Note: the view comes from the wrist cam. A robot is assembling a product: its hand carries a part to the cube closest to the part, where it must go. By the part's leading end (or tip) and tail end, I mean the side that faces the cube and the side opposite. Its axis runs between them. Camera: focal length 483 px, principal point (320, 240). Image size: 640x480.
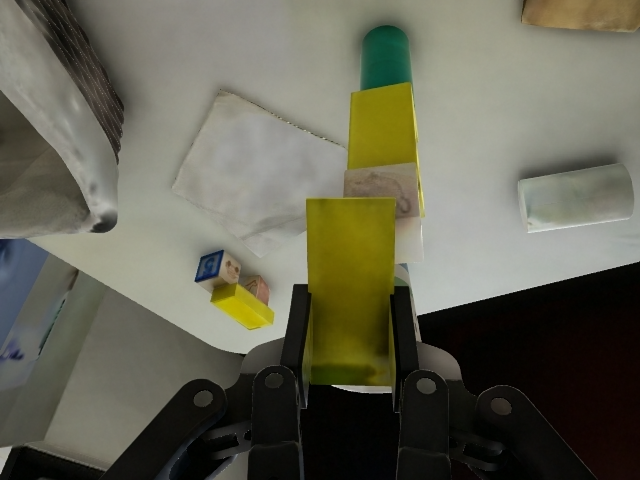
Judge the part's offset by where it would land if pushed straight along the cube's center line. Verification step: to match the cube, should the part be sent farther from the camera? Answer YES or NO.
YES
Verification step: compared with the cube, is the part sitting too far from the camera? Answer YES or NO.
NO
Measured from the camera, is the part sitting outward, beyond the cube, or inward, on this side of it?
Inward
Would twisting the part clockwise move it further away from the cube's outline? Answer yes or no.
Yes
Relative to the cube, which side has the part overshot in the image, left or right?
Left
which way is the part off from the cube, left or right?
left
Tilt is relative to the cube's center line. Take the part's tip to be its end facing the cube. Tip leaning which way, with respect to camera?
Away from the camera.
